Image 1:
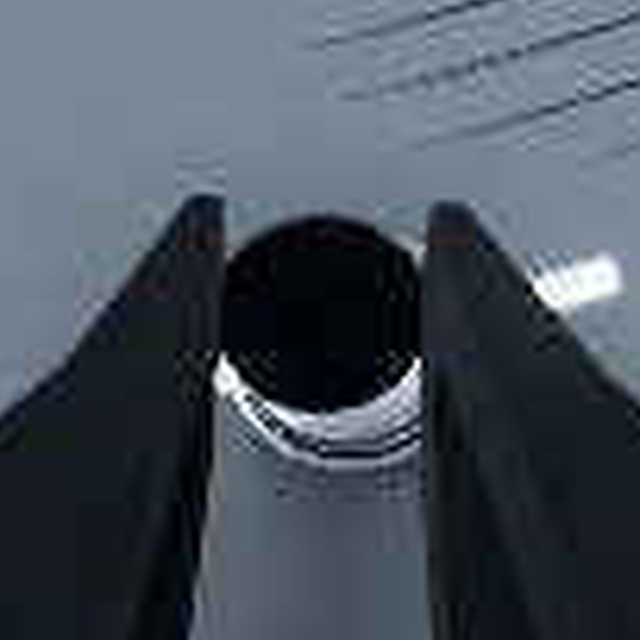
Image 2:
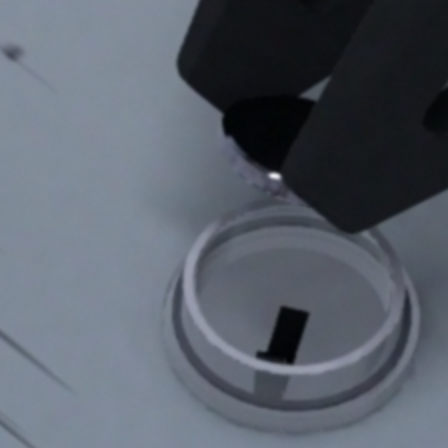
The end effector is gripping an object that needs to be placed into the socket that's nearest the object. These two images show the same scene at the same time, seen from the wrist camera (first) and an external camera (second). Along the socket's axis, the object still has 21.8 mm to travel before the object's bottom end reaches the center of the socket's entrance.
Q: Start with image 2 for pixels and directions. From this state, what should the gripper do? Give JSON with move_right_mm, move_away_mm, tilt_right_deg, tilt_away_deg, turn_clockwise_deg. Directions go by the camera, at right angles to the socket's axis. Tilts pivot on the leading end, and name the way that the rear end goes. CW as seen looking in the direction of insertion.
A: {"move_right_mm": 0.2, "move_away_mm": -0.1, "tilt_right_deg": -13, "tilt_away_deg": -22, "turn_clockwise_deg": 0}
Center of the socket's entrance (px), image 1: (346, 341)
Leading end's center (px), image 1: (321, 309)
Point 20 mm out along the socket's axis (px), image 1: (321, 313)
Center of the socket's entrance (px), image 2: (294, 284)
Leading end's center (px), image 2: (301, 165)
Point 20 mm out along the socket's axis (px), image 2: (302, 176)
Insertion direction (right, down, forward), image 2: [-0.05, 0.58, 0.81]
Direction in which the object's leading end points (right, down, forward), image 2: [-0.28, 0.80, 0.52]
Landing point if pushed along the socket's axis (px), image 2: (292, 283)
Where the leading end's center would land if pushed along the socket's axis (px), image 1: (348, 340)
